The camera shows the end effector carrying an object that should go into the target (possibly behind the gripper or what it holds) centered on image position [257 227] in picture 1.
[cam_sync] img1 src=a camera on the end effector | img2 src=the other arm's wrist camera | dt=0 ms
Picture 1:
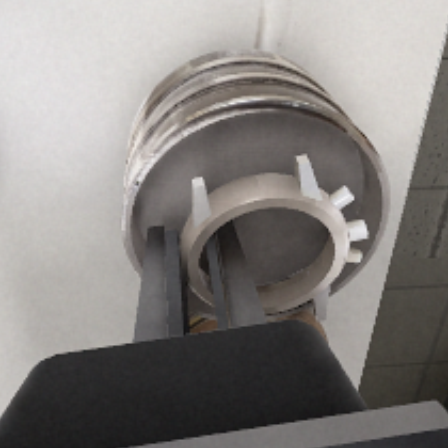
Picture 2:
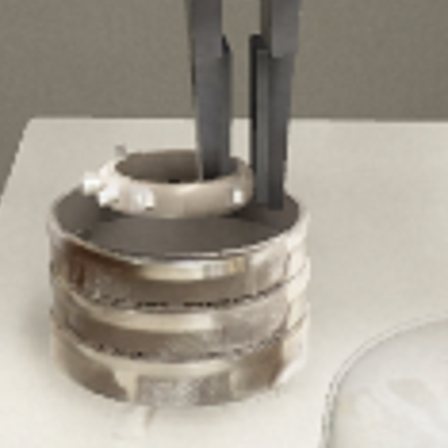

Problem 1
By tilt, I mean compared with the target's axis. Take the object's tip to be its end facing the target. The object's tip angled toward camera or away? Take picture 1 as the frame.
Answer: toward
